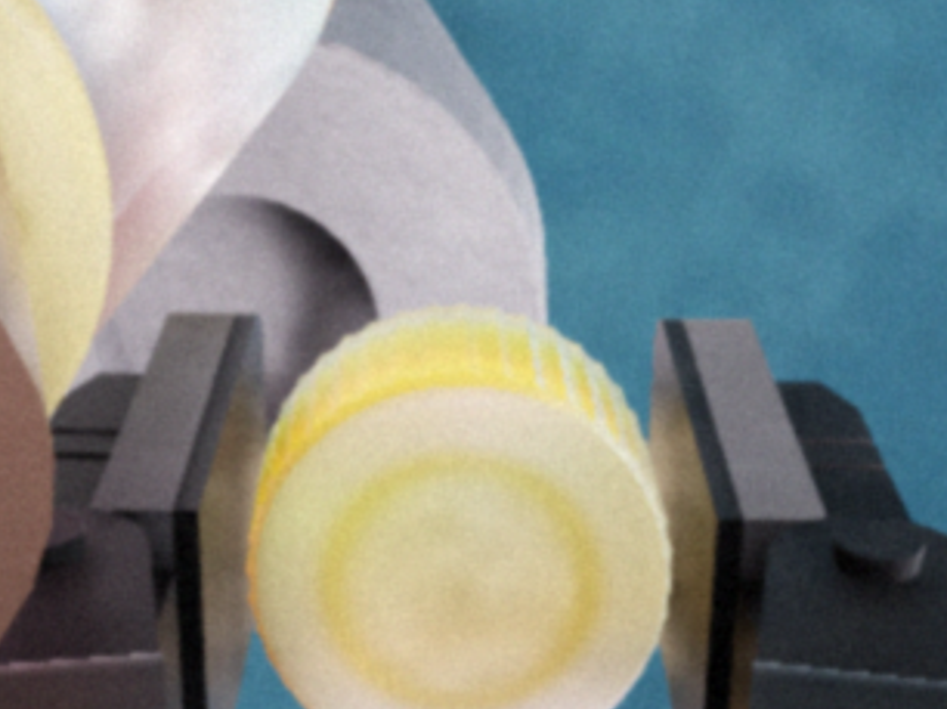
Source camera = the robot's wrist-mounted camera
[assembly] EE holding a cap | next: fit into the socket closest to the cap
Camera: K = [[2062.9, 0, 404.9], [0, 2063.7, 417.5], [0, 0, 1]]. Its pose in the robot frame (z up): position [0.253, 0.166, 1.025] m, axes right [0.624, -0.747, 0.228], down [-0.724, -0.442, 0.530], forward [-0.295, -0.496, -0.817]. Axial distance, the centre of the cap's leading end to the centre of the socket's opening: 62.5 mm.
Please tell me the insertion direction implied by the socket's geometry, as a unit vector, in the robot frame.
[0.00, -0.36, -0.93]
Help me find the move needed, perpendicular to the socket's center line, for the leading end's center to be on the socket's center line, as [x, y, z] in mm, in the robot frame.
[-21.7, 15.0, -5.9]
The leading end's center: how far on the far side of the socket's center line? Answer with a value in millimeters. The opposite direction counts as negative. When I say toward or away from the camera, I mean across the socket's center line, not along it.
-13.7
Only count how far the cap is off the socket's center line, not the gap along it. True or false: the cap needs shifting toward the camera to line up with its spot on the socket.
False
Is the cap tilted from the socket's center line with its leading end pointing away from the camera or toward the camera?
Away
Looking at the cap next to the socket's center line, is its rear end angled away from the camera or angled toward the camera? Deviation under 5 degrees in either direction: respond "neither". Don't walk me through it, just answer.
neither
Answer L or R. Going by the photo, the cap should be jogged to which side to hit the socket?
L
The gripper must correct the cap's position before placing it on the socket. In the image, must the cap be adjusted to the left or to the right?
To the left
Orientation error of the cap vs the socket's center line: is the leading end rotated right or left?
Left
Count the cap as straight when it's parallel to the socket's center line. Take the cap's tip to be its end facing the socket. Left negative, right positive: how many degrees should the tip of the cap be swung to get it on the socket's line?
2°
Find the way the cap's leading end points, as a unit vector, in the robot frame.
[-0.07, -0.35, -0.93]
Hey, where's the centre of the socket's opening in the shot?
(236,335)
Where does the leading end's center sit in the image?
(455,492)
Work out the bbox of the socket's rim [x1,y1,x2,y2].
[93, 194, 379, 470]
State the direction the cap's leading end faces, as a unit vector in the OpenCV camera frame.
[0.00, -0.29, 0.96]
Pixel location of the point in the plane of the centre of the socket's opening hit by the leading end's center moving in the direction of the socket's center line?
(476,279)
